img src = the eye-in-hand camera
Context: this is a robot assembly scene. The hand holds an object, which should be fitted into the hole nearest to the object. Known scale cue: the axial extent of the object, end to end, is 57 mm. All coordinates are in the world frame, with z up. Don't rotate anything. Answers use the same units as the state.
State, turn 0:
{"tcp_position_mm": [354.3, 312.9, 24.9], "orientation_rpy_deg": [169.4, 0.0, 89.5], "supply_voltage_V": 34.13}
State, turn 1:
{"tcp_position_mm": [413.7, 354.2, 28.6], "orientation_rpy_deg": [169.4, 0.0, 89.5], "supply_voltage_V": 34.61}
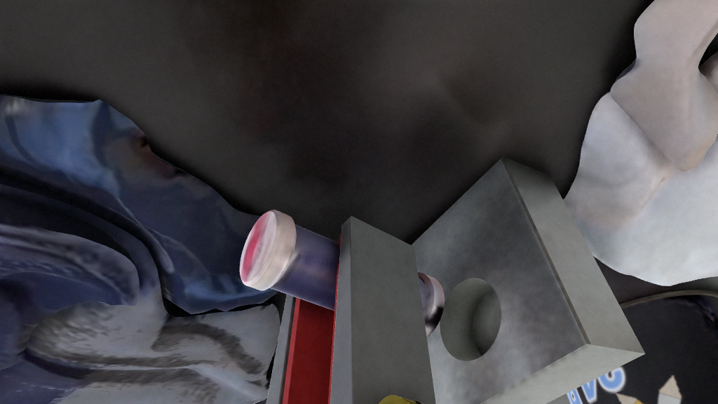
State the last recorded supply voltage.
34.61 V
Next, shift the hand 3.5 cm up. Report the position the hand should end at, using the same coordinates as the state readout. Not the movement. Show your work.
Now at [413.7, 354.2, 28.6]
Move by [0.0, 0.0, 35.0]
x: 413.7 + 0.0 = 413.7
y: 354.2 + 0.0 = 354.2
z: 28.6 + 35.0 = 63.6
Final answer: [413.7, 354.2, 63.6]
